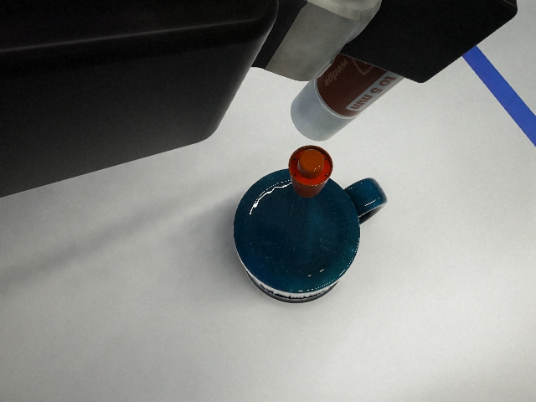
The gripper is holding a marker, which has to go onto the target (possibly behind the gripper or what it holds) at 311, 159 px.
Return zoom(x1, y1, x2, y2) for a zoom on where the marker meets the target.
zoom(200, 40, 380, 220)
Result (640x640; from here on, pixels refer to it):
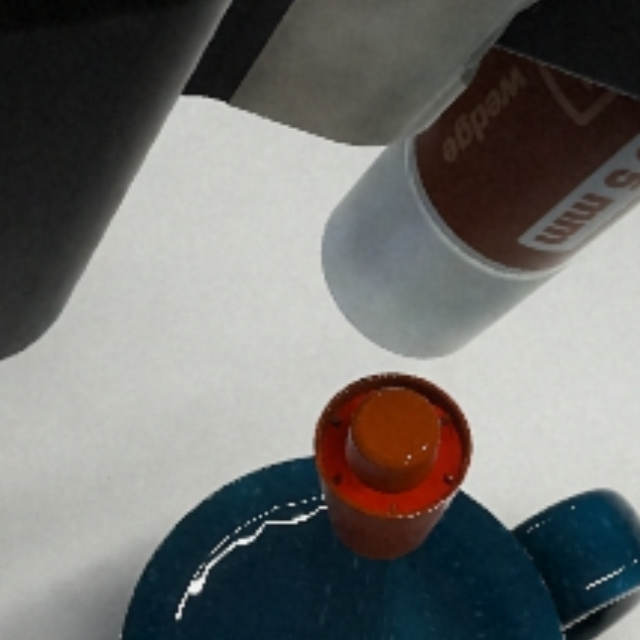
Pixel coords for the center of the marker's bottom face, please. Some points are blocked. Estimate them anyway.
[405, 272]
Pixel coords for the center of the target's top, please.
[396, 424]
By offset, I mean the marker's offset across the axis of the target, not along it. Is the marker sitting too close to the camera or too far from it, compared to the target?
Too far
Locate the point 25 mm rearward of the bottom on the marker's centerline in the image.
[563, 120]
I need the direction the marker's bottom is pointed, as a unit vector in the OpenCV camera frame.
[-0.37, 0.25, 0.89]
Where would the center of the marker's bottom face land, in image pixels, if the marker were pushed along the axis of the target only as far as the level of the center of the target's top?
[385, 397]
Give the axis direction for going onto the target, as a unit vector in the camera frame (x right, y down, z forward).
[0.04, 0.31, 0.95]
